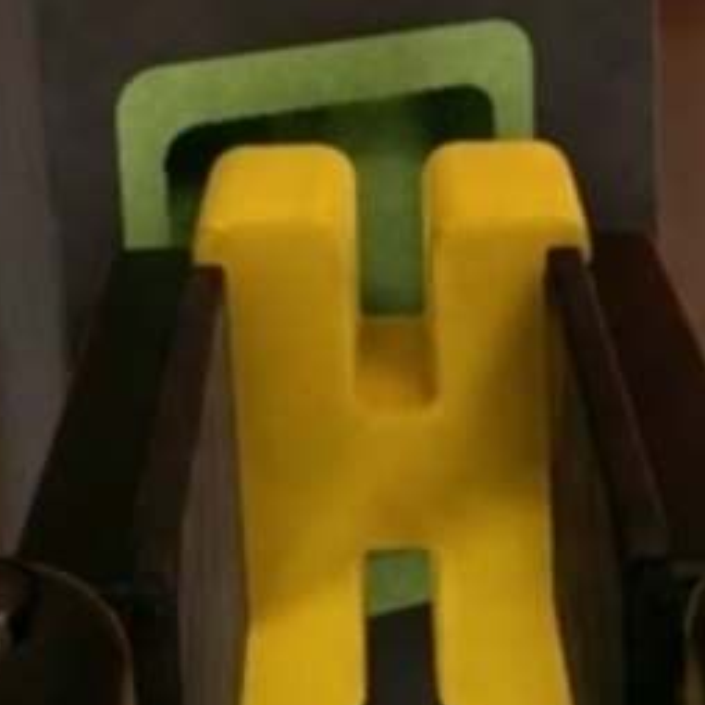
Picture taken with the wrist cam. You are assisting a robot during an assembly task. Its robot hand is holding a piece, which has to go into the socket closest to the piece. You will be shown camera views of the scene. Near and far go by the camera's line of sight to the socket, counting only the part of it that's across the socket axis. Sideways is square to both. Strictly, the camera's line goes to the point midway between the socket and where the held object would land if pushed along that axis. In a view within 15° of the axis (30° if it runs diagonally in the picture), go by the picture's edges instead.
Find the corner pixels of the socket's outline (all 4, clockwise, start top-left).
(162, 129), (494, 78), (506, 528), (193, 605)
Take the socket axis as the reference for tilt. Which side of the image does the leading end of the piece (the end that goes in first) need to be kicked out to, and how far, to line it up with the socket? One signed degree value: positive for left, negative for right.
18°
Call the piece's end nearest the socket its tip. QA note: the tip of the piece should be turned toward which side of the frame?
Left
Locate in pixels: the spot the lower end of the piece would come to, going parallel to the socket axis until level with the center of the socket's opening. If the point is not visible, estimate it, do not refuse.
(359, 344)
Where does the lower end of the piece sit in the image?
(394, 379)
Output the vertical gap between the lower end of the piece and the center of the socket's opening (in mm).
6 mm
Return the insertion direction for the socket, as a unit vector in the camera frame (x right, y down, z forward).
[-0.35, -0.17, 0.92]
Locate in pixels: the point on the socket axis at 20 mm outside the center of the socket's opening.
(473, 474)
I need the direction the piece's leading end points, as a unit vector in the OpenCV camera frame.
[0.03, -0.21, 0.98]
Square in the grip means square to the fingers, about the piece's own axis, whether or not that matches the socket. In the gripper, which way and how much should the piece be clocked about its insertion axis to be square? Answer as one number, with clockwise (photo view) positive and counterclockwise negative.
-2°
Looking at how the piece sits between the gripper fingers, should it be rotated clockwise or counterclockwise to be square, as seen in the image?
Counterclockwise
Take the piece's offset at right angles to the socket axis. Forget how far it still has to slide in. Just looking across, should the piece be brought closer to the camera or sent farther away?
closer
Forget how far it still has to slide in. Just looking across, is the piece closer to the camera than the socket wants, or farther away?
farther away
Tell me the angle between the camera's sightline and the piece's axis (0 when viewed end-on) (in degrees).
26°
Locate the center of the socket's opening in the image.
(344, 340)
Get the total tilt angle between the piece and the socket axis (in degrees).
22°
